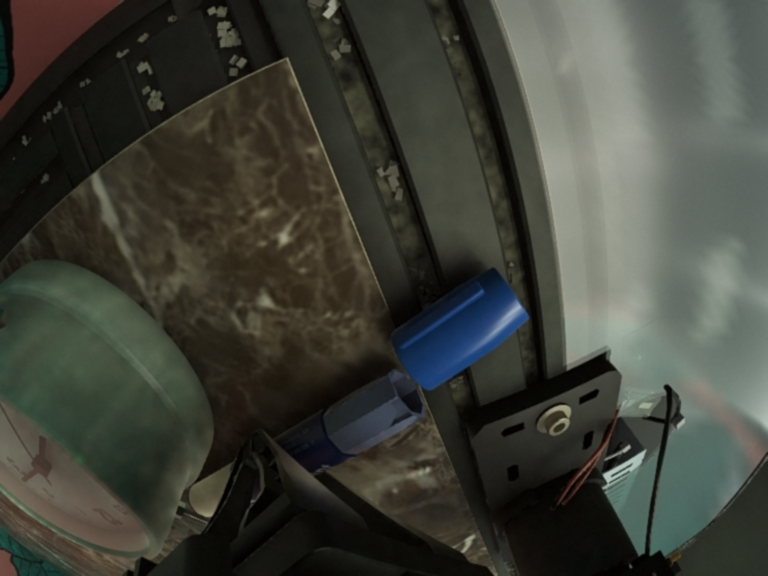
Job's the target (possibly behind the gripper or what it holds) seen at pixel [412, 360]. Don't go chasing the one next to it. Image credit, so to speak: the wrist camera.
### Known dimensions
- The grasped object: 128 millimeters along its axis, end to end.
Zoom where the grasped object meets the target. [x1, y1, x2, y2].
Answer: [240, 240, 500, 500]
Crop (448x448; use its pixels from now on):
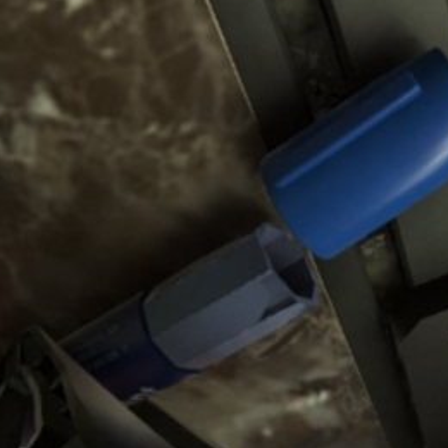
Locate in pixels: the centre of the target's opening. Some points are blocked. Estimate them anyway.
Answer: [296, 208]
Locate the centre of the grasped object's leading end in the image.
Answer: [289, 262]
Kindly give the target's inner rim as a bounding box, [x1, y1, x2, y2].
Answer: [262, 162, 329, 255]
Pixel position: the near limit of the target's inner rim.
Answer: [280, 216]
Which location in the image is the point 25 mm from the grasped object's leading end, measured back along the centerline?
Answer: [185, 322]
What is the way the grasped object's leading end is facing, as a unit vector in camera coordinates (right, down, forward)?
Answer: [0.77, -0.58, -0.26]
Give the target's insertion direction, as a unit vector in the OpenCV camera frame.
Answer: [0.78, -0.58, -0.23]
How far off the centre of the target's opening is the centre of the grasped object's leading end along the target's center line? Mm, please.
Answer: 7.2 mm
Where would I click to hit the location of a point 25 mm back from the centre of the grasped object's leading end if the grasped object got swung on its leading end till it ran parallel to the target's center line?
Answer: [184, 323]
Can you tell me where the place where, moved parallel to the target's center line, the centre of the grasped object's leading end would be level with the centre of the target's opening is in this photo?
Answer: [322, 241]
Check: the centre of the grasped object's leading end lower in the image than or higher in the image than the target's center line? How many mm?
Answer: lower, 7.3 mm
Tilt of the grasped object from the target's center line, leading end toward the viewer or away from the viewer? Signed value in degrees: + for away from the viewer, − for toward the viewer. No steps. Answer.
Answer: -1.7
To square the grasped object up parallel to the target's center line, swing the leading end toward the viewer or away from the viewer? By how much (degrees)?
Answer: away, 1.7 degrees
